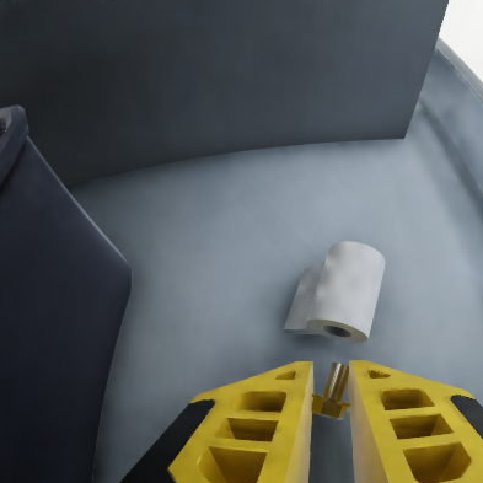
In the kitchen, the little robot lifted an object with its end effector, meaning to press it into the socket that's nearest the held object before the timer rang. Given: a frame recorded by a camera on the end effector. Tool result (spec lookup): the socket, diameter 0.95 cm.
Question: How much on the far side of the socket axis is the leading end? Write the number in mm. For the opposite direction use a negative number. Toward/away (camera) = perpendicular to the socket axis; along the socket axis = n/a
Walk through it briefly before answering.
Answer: Leading end at (341, 364), socket at (336, 331)
Gap along the axis ≈ 9.6 mm
Pushed straight in, it lands at (349, 336)
Its miss has a component of 1.5 px further from the camera
Scale that way ≈ 0.87 px/mm
Offset = 1.5 / 0.87 = 1.7 mm
=> 1.7
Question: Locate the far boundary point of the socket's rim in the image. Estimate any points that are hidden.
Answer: (336, 335)
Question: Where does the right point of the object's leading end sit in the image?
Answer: (350, 367)
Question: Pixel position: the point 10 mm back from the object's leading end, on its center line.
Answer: (332, 395)
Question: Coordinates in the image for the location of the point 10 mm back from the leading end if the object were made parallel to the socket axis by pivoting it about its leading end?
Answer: (332, 395)
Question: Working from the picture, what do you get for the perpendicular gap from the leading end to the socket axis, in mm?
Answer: 4.5
